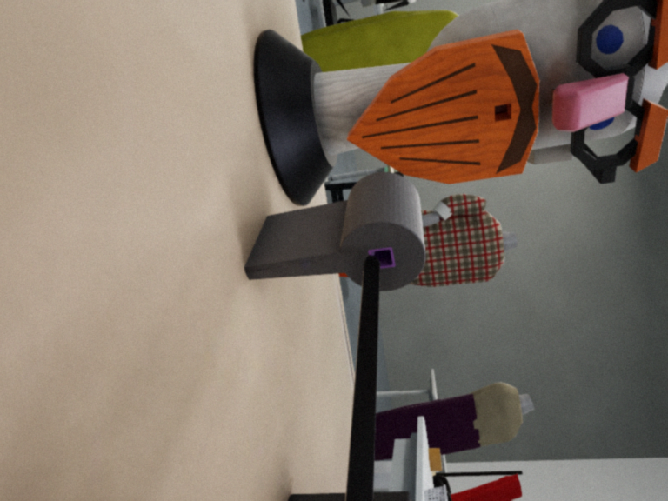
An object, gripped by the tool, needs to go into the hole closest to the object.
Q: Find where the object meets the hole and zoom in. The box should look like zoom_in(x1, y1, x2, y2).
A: zoom_in(330, 230, 430, 330)
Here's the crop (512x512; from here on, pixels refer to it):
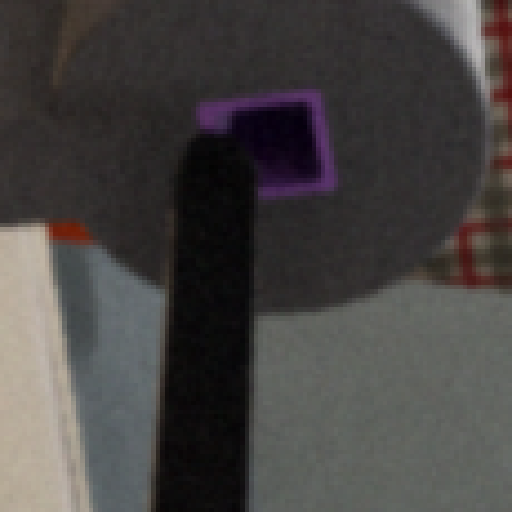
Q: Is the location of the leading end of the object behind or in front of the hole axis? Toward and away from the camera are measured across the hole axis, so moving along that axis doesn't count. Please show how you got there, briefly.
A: Leading end at (217, 145), hole at (267, 147)
Gap along the axis ≈ 2.1 mm
Pushed straight in, it lands at (218, 128)
Its miss has a component of 16.3 px toward the viewer
Scale that way ≈ 10.66 px/mm
Offset = 16.3 / 10.66 = 1.5 mm
So: In front
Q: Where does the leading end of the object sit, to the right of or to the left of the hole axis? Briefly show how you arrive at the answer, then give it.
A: Leading end at (217, 145), hole at (267, 147)
Gap along the axis ≈ 2.1 mm
Pushed straight in, it lands at (218, 128)
Its miss has a component of 49.5 px to the left
Scale that way ≈ 13.13 px/mm
Offset = 49.5 / 13.13 = 3.8 mm
So: Left
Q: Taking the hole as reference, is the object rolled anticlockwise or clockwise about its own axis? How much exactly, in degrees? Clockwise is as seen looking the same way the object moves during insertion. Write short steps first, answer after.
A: Across its leading end, its midline runs from (193, 142) to (241, 147)
Matched to the hole, that would run from (194, 147) to (241, 142)
So it's rolled about 16° clockwise
So: Clockwise, 16 deg
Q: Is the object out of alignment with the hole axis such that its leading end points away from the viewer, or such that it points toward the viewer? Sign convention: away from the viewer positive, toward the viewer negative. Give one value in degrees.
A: -1
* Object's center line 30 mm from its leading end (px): (202, 422)
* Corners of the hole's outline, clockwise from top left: (209, 113), (308, 101), (323, 181), (226, 192)
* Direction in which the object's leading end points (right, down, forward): [0.10, -0.59, 0.80]
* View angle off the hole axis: 36 deg
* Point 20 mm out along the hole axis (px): (262, 314)
